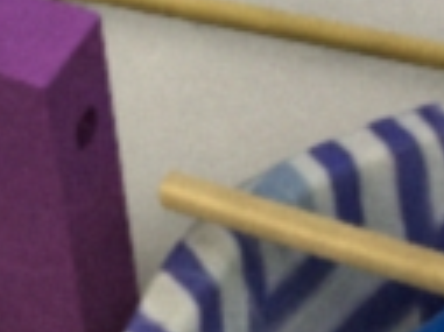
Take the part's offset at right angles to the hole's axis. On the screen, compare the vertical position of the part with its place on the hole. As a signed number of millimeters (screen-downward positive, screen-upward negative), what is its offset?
+5 mm

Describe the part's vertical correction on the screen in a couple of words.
Move it up
